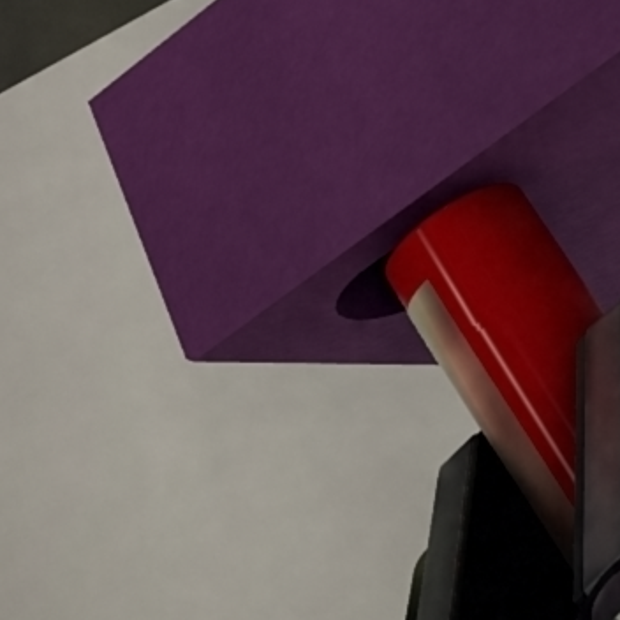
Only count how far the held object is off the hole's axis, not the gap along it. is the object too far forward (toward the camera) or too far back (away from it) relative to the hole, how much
too far forward, 11.0 mm

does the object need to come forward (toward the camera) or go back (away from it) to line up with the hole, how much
back, 11.0 mm

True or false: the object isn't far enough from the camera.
True

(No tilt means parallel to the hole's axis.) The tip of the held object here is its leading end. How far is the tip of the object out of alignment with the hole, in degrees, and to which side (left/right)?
7 degrees, left

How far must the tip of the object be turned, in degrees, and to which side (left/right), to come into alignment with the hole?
7 degrees, right

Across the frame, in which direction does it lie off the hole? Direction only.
right

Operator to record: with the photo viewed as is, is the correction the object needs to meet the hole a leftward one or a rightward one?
Leftward
